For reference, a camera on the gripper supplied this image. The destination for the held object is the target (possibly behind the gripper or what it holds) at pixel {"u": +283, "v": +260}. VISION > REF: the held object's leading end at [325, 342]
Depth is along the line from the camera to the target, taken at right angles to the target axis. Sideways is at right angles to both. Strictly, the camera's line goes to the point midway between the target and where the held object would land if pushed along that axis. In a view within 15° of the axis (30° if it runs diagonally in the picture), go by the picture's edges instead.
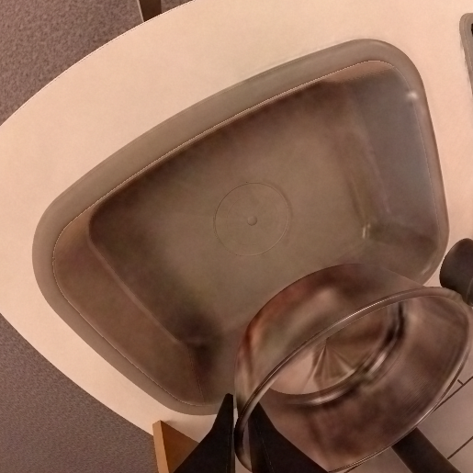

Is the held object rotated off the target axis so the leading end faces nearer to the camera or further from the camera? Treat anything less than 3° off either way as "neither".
neither
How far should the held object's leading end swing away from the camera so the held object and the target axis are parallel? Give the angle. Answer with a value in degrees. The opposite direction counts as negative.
0
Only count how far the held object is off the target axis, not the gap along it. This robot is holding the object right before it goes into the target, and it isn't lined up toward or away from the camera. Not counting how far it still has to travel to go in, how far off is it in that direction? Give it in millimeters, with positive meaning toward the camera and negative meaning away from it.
-34 mm
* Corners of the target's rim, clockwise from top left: [27, 258], [402, 48], [445, 260], [204, 420]
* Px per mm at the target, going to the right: 1.8
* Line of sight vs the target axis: 34°
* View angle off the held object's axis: 50°
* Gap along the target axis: 35 mm
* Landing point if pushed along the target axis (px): [299, 307]
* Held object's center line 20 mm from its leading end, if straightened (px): [343, 367]
